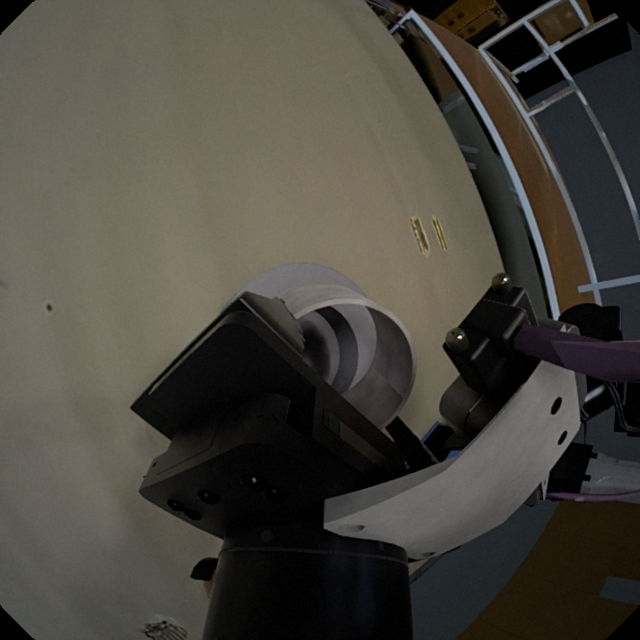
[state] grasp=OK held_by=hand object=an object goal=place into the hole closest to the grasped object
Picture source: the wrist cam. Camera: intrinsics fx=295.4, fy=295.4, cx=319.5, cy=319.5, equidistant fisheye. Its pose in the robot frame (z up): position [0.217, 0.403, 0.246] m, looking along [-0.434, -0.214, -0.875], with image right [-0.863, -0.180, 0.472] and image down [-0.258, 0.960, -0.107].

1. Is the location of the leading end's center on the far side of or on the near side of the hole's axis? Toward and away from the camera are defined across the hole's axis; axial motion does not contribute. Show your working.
Leading end at [319, 347], hole at [313, 355]
Gap along the axis ≈ 32.6 mm
Pushed straight in, it lands at [297, 348]
Its miss has a component of 15.4 px to the near side
Scale that way ≈ 1.26 px/mm
Offset = 15.4 / 1.26 = 12.2 mm
Final answer: near side
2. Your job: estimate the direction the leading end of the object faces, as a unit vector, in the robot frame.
[-0.15, -0.42, -0.90]
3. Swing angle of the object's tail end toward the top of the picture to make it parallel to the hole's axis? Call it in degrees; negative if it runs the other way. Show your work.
Leading end at [319, 347]
30 mm back along its center line: [331, 367]
If it were straight, that would be at [345, 346]
The difference has a component of 21.2 px toward the bottom of the picture
At about 1.91 px/mm, that's 21.2 / 1.91 = 11.1 mm
Its tail end leans asin(11.1 / 30) = 22° that way, so its leading end points toward the top of the picture
Final answer: 22
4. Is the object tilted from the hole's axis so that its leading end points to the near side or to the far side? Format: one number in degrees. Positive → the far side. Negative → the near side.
15
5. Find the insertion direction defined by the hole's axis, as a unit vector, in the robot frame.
[0.00, 0.00, -1.00]
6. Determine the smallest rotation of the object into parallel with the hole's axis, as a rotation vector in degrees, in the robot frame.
[25, -9, 0]
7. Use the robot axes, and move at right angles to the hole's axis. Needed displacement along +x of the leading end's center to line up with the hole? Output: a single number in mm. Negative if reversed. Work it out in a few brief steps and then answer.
Move toward the bottom of the picture ≈ 5.1 mm, along [-0.23, 0.97, 0.00]
Move to the far side ≈ 12.3 mm, along [-0.97, -0.23, 0.00]
x: 5.1 × -0.23 + 12.3 × -0.97 = -13.1 mm
Final answer: -13.1
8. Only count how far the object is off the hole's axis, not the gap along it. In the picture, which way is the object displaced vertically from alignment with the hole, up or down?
Up
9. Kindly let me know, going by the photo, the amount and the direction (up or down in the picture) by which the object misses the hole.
Up, 5.1 mm
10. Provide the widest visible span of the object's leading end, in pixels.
129
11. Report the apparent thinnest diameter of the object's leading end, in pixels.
118
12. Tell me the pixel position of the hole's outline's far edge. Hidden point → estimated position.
[358, 353]
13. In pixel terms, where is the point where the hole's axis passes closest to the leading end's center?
[336, 355]
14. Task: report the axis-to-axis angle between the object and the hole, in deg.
26
